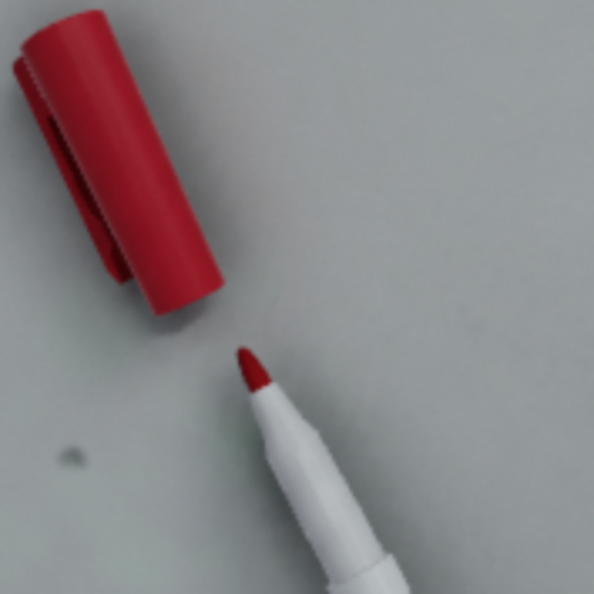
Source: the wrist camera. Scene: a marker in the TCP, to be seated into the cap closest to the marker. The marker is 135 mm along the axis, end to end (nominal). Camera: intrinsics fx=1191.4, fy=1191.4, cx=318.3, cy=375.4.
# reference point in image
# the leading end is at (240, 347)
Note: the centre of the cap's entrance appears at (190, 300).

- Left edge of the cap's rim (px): (159, 314)
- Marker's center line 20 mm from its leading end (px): (307, 473)
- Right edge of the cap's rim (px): (221, 285)
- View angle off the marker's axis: 84°
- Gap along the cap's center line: 9.0 mm
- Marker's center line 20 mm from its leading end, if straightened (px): (299, 472)
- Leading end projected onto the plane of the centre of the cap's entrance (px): (212, 289)
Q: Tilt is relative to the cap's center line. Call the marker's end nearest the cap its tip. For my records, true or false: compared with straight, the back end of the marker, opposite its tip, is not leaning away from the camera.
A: True
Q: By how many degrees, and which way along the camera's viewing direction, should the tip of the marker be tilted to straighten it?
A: 13° toward the camera
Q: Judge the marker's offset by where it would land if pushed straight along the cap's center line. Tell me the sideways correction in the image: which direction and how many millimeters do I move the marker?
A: Left, 3.4 mm
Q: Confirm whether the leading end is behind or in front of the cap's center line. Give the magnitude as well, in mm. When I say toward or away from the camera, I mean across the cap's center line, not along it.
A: Can't tell exactly from this view: somewhere between 23.0 mm in front and 4.0 mm behind. A closer look or another angle would help.
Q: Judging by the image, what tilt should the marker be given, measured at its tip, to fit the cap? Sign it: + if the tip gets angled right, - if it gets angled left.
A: 3°
